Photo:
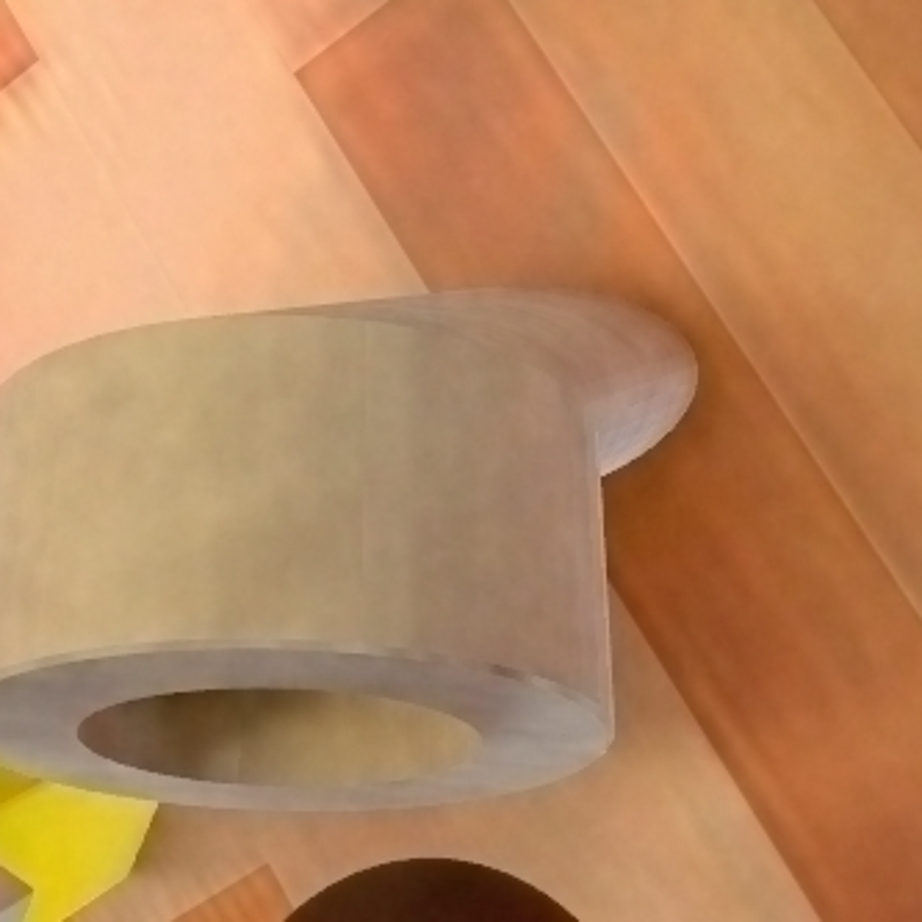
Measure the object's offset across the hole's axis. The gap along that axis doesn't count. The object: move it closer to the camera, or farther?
Farther
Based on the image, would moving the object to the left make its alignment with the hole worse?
No
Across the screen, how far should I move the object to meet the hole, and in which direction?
15.1 mm to the left
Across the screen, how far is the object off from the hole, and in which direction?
15.1 mm to the right
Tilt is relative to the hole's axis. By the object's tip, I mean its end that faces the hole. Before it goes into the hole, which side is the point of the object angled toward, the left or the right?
It's angled toward the right.
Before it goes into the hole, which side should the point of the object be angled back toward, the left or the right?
It should be angled back toward the left.
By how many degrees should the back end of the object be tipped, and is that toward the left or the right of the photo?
5°, toward the right.
